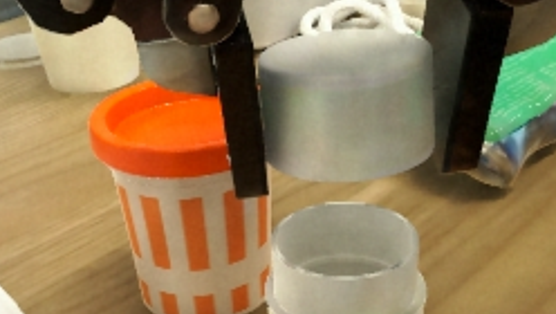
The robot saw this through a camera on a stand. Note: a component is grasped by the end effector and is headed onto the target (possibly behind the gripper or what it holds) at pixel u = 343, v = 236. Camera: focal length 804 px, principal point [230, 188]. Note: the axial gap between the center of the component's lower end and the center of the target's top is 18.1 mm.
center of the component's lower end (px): [348, 148]
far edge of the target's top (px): [342, 200]
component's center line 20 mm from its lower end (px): [342, 47]
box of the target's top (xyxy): [271, 200, 419, 278]
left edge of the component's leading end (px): [264, 153]
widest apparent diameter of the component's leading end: 169 px
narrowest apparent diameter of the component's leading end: 63 px
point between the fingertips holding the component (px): [344, 158]
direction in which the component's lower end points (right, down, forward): [0.11, 0.91, 0.40]
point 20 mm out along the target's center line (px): [341, 146]
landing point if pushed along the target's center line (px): [349, 228]
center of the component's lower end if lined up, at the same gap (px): [341, 155]
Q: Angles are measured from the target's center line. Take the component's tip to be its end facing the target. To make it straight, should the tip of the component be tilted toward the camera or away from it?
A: The tip should be tilted 4° away from the camera.
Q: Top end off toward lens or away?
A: away
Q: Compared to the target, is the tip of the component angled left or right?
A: Right.
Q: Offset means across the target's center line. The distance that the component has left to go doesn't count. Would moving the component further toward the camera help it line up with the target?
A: Yes
